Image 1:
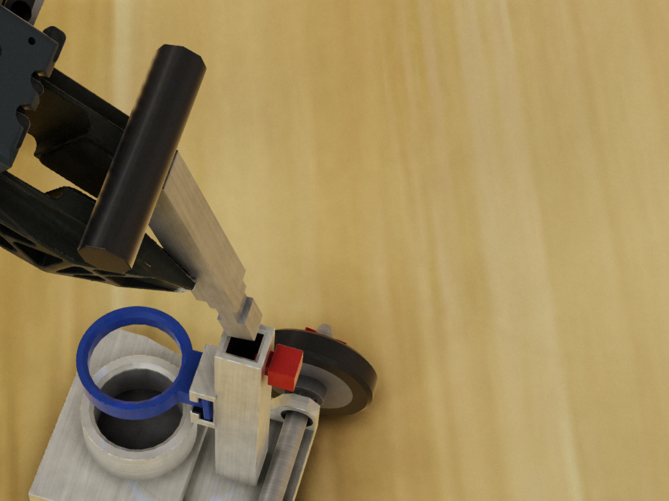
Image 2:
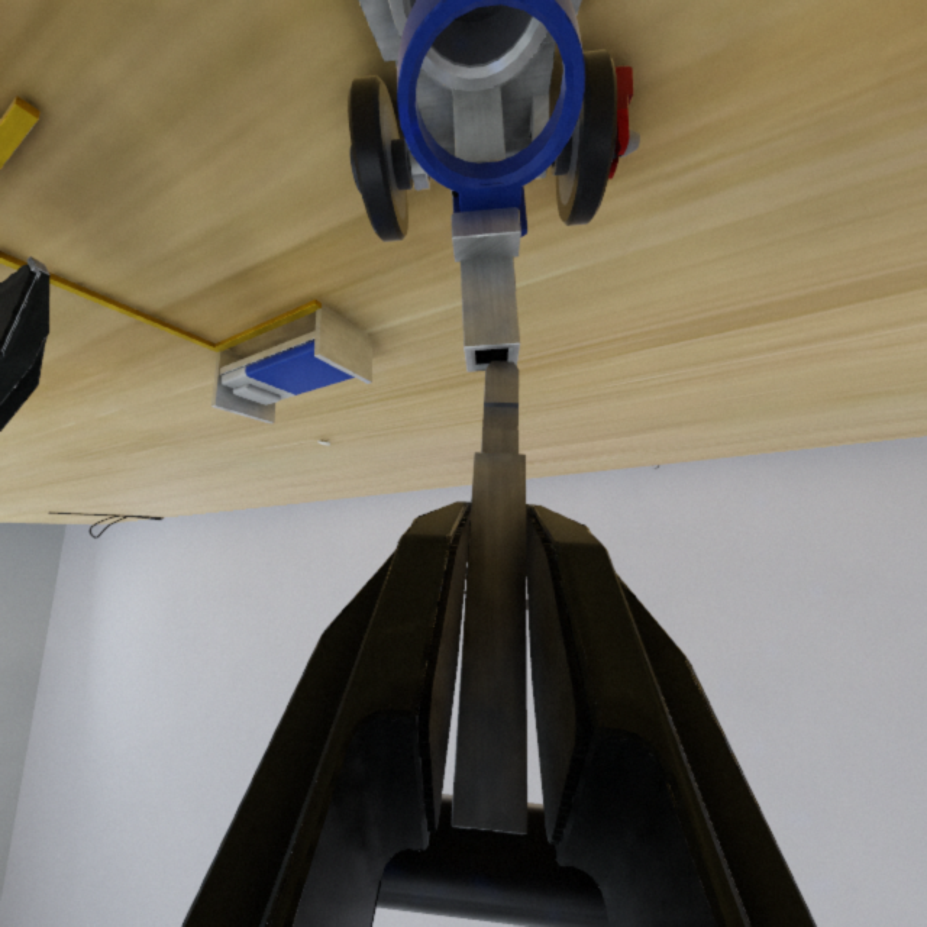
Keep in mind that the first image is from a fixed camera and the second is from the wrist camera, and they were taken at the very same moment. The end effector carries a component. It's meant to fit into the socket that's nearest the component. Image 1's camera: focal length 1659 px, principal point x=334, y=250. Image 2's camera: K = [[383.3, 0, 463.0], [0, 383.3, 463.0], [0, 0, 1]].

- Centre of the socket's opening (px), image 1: x=244, y=342
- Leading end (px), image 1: x=248, y=330
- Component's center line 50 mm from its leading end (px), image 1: x=202, y=253
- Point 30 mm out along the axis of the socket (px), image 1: x=246, y=295
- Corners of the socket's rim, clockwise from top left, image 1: x=233, y=323, x=265, y=332, x=256, y=360, x=223, y=351
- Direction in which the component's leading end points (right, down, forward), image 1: [0.21, 0.47, 0.86]
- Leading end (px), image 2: x=501, y=368
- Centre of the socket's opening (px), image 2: x=491, y=359
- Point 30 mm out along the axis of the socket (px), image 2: x=498, y=462
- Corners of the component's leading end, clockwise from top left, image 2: x=489, y=359, x=515, y=359, x=513, y=376, x=488, y=376
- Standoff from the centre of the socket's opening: 2.9 mm
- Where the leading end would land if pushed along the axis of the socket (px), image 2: x=501, y=358
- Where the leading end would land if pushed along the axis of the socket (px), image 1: x=248, y=334
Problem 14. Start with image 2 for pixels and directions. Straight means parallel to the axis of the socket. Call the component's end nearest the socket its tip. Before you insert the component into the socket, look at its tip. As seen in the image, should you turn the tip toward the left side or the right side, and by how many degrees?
The left side, 4 degrees
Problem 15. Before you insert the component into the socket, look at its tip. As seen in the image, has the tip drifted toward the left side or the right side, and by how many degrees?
The right side, 4 degrees
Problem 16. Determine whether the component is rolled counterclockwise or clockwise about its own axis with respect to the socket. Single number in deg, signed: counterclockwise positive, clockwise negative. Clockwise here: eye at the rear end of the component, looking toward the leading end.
-1
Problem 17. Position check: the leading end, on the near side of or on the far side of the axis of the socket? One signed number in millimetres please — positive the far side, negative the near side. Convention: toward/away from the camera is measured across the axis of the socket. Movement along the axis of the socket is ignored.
+0.3
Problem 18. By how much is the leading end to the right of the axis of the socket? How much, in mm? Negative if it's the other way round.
+2.7
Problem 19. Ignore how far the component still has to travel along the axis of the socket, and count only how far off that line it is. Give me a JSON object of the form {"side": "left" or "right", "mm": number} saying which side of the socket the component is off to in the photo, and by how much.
{"side": "right", "mm": 2.7}
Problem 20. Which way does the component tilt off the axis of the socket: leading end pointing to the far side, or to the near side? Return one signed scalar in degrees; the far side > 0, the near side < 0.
+15
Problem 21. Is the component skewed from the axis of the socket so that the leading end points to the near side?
No
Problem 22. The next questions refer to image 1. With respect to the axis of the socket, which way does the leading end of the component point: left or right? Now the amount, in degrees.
Right, 16°
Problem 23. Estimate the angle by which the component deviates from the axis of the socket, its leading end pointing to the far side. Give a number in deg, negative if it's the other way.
+1
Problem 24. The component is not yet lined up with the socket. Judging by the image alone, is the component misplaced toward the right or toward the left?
Toward the right
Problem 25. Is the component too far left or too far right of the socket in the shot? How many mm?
Right, 0.9 mm
